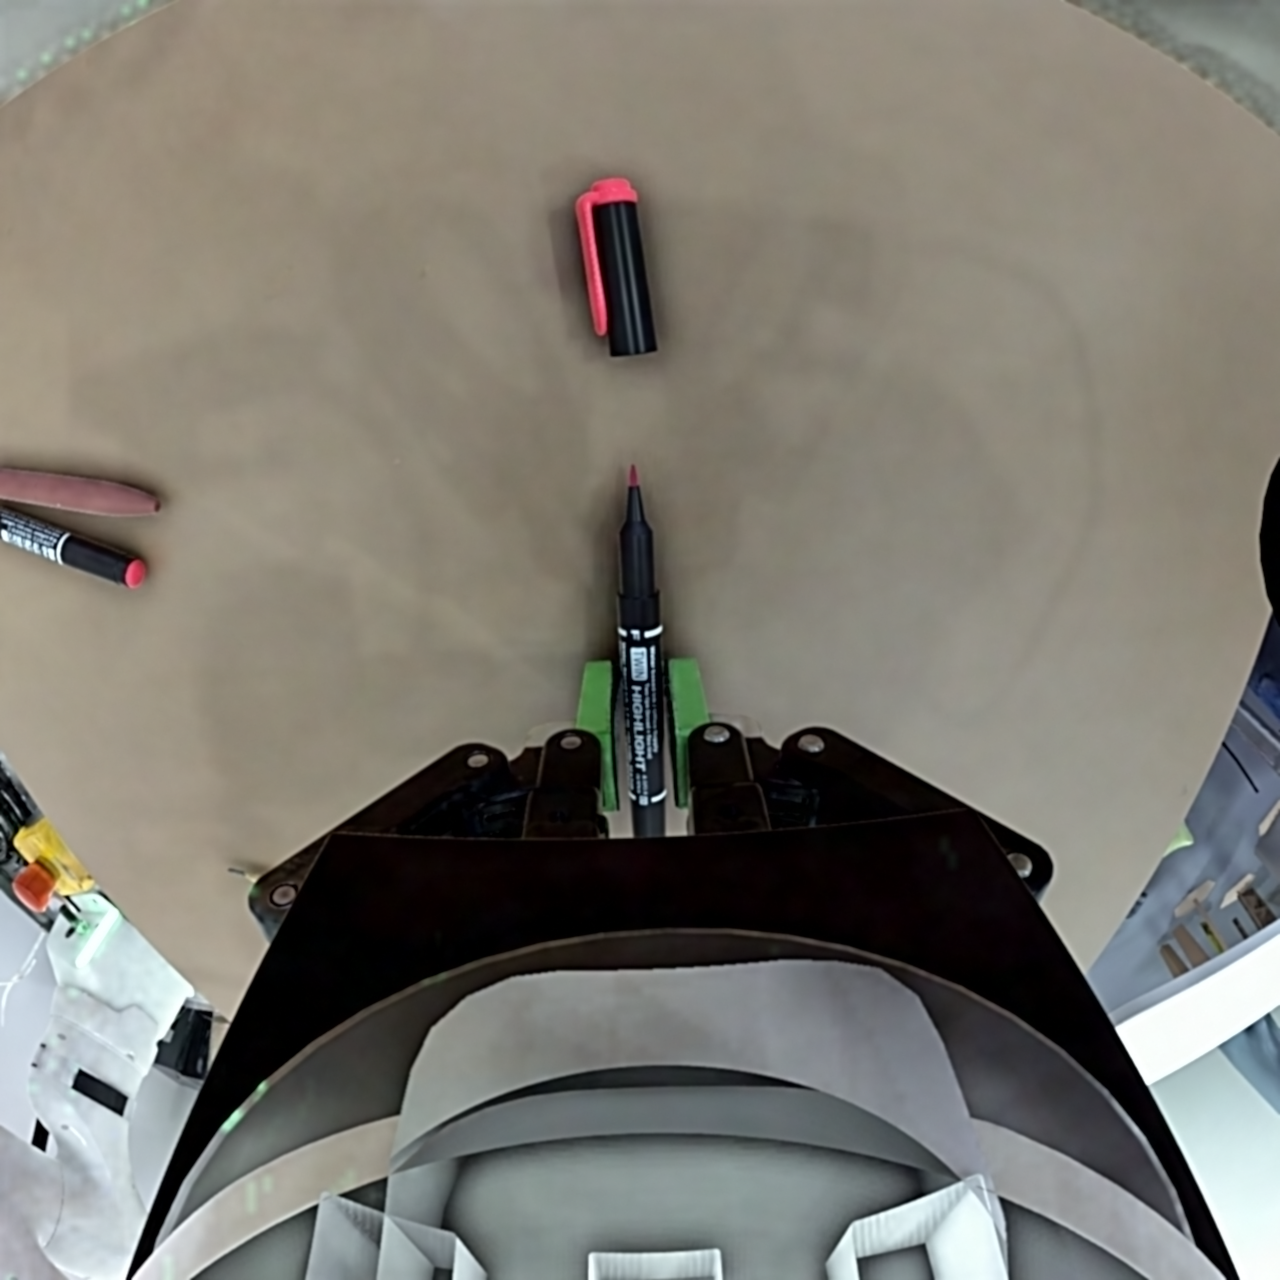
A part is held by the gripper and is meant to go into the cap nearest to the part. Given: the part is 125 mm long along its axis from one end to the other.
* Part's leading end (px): (632, 464)
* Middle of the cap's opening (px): (634, 353)
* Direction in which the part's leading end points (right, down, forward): [-0.04, -0.92, -0.38]

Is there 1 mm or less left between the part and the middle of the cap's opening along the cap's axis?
No
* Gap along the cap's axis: 26 mm
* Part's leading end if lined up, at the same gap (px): (648, 464)
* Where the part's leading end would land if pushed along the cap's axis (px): (617, 355)
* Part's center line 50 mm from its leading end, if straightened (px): (657, 647)

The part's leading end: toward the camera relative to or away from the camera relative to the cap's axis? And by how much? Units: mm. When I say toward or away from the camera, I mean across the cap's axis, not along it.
Hard to tell from this view: probably between 9 mm toward and 6 mm away. I'd look again from closer, or from another side.

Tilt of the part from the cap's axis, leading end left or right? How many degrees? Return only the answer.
Right, 5.2°

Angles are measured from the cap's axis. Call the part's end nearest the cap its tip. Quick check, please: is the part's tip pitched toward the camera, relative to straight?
No

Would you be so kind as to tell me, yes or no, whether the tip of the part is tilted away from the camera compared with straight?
Yes

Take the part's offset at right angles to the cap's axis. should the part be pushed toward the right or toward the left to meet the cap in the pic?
toward the right
